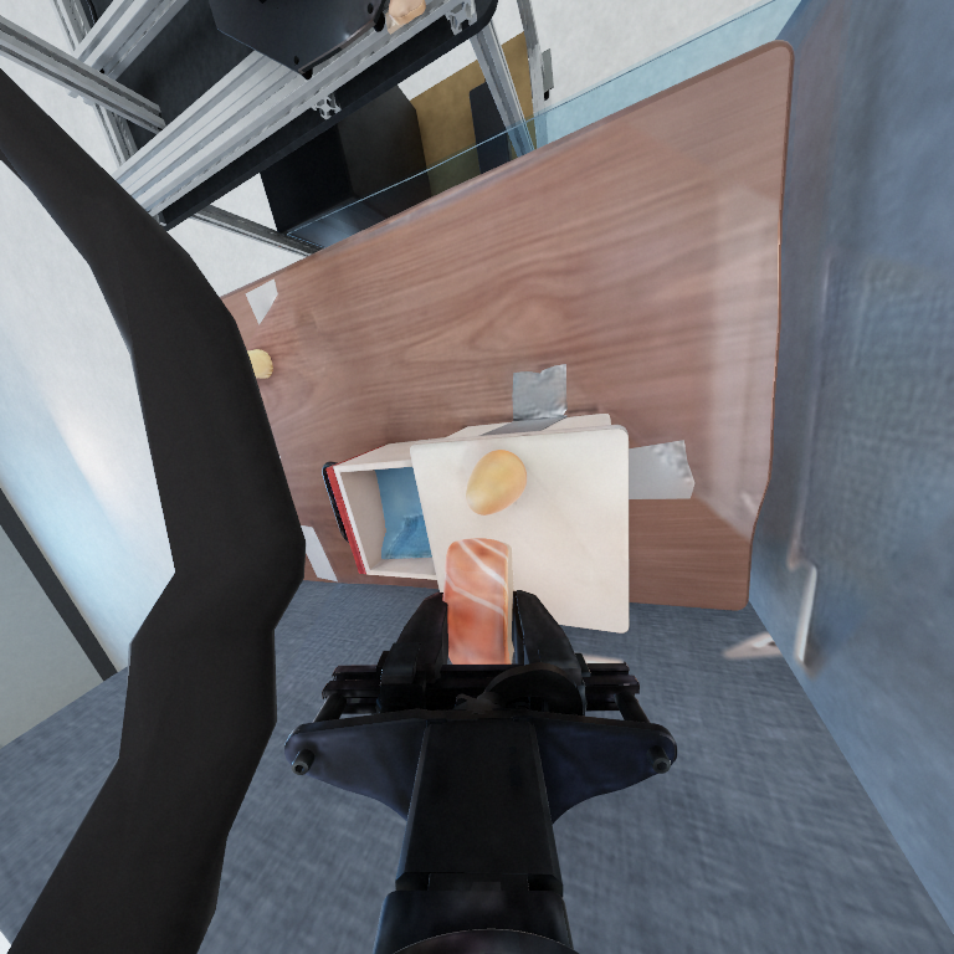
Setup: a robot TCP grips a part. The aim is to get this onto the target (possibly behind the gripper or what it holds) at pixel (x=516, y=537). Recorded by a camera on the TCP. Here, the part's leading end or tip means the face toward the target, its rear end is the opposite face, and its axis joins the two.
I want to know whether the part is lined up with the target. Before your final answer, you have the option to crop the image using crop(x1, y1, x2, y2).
crop(340, 260, 740, 660)
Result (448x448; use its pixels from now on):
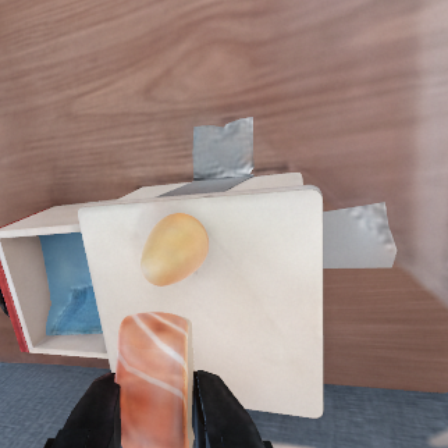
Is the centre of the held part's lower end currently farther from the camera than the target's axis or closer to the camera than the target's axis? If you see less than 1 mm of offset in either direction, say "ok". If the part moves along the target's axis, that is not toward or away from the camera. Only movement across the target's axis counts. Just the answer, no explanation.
closer
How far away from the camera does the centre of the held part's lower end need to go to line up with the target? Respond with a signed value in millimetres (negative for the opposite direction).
7.9
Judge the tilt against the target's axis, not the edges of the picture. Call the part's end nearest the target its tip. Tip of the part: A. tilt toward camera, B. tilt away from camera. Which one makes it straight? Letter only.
A
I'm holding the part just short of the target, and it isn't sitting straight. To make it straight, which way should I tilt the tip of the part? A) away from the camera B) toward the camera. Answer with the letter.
B
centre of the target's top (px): [196, 311]
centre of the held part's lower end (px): [162, 371]
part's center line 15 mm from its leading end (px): [154, 384]
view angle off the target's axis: 33 degrees
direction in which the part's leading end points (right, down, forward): [0.25, -0.02, 0.97]
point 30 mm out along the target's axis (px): [184, 338]
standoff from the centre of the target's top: 69.0 mm
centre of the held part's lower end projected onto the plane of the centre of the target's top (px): [198, 299]
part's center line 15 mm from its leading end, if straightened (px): [151, 394]
